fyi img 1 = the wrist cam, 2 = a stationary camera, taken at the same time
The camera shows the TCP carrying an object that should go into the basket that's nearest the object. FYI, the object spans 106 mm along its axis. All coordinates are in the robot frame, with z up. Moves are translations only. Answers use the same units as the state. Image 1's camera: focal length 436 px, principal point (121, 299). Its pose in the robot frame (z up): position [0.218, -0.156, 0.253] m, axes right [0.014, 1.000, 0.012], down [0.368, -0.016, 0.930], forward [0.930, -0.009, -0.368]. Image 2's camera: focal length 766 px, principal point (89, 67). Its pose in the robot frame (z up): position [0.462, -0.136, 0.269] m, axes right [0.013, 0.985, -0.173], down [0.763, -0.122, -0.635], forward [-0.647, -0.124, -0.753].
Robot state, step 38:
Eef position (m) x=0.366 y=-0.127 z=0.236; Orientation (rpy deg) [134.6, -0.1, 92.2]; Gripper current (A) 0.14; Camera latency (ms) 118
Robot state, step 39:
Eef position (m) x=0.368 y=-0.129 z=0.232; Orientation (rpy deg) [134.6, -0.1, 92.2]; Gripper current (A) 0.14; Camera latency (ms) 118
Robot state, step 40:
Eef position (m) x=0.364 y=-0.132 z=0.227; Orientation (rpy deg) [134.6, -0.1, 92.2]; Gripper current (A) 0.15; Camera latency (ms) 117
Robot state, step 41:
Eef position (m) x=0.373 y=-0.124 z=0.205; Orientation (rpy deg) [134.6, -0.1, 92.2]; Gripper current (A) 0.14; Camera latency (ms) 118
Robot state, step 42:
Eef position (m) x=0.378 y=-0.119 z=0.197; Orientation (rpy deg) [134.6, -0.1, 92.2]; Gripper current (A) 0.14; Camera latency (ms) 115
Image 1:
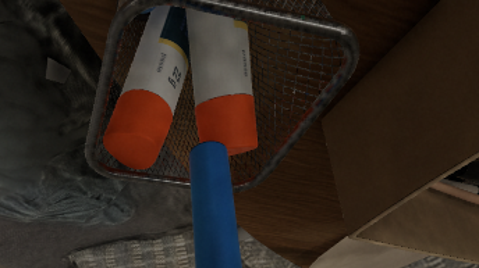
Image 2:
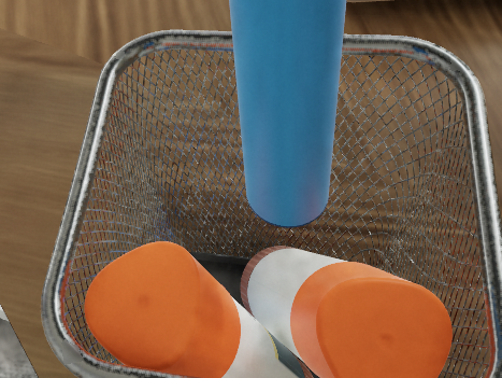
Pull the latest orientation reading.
[134.6, -0.1, 92.2]
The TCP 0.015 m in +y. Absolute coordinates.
x=0.378 y=-0.104 z=0.197
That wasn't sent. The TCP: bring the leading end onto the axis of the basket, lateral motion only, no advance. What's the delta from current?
x=-0.009 y=-0.002 z=0.000
